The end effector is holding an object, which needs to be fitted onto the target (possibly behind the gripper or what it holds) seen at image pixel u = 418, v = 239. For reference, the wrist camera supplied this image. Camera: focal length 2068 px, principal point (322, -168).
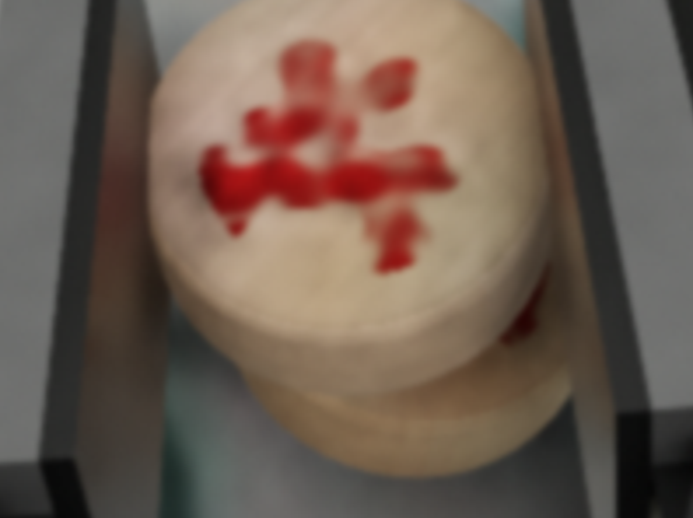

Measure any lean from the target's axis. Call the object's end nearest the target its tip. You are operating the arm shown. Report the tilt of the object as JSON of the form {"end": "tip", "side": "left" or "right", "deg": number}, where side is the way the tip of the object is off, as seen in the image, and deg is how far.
{"end": "tip", "side": "right", "deg": 8}

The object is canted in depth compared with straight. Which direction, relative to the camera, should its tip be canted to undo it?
Toward the camera

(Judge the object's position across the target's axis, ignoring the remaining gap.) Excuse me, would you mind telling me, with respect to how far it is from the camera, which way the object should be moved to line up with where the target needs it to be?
Farther from the camera

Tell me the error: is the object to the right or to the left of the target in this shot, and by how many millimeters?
To the left, 4.1 millimeters

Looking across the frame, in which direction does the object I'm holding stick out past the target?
To the left.

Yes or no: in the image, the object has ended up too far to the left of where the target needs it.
Yes
